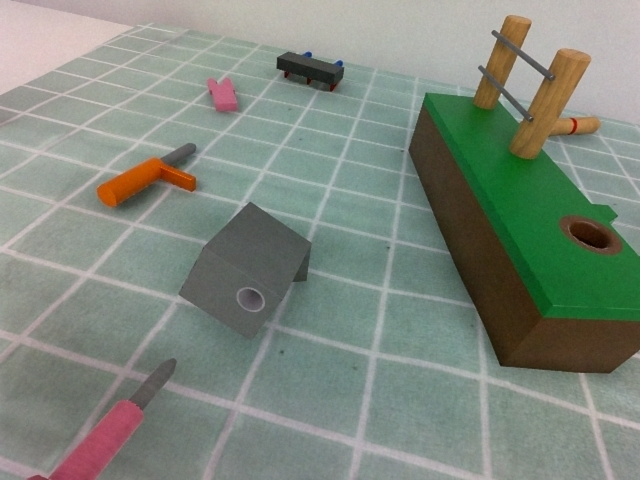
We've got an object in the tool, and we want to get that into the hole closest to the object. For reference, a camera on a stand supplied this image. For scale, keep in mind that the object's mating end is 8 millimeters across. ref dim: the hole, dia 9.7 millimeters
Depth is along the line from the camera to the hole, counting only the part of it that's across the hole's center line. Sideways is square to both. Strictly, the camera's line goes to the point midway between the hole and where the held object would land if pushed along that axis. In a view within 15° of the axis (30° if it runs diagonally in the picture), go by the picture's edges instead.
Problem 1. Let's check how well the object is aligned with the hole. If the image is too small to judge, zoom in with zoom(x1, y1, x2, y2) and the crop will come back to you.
zoom(80, 220, 340, 480)
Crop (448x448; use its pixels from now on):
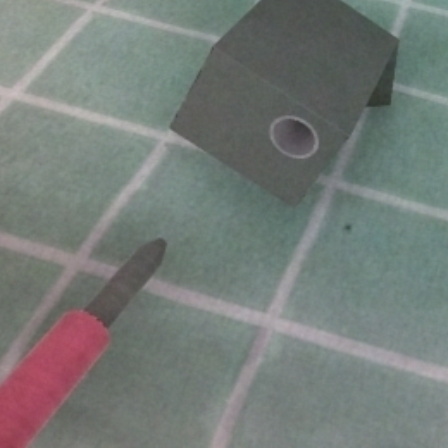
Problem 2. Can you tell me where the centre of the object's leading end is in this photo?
(162, 241)
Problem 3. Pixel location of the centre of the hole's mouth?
(293, 137)
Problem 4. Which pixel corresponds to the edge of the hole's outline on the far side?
(284, 150)
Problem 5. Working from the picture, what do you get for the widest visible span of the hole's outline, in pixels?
44
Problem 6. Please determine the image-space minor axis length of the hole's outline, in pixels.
33
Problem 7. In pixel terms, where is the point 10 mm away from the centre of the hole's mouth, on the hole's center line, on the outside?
(275, 166)
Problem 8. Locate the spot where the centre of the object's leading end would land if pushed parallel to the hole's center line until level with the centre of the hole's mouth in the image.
(247, 128)
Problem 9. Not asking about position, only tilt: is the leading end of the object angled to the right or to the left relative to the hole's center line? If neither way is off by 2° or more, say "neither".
Right
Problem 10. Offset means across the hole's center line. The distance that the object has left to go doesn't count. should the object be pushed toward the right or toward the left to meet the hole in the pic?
toward the right
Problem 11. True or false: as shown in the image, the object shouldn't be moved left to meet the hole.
True
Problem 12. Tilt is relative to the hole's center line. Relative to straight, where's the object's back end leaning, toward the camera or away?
It's leaning toward the camera.
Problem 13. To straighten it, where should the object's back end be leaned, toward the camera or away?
It should be leaned away from the camera.
